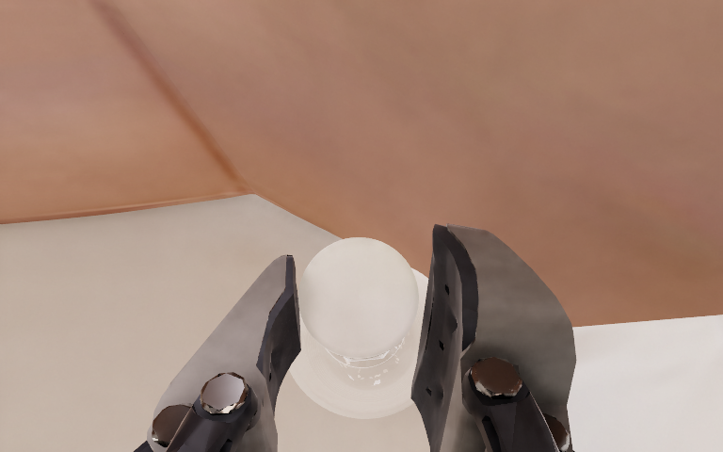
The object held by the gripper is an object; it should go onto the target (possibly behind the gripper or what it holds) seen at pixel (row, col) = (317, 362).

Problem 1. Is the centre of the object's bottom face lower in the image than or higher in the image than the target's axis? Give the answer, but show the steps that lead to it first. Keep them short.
Leading end at (359, 301), target at (362, 317)
Gap along the axis ≈ 1.6 mm
Pushed straight on, it lands at (359, 302)
Its miss has a component of 15.2 px up in the image
Scale that way ≈ 3.44 px/mm
Offset = 15.2 / 3.44 = 4.4 mm
So: Higher
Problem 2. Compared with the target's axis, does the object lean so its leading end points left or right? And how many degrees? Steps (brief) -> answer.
Leading end at (359, 301)
20 mm back along its center line: (357, 294)
If it were straight, that would be at (358, 293)
The difference has a component of 0.4 px left
At about 3.97 px/mm, that's 0.4 / 3.97 = 0.1 mm
Its top leans asin(0.1 / 20) = 0° that way
So: 0°
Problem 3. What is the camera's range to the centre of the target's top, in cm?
14.5 cm
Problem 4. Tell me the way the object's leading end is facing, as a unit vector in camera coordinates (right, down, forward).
[0.01, 0.24, 0.97]
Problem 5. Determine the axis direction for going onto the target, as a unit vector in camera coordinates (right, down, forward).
[0.01, 0.26, 0.97]
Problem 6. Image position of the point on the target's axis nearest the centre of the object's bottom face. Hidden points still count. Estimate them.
(362, 317)
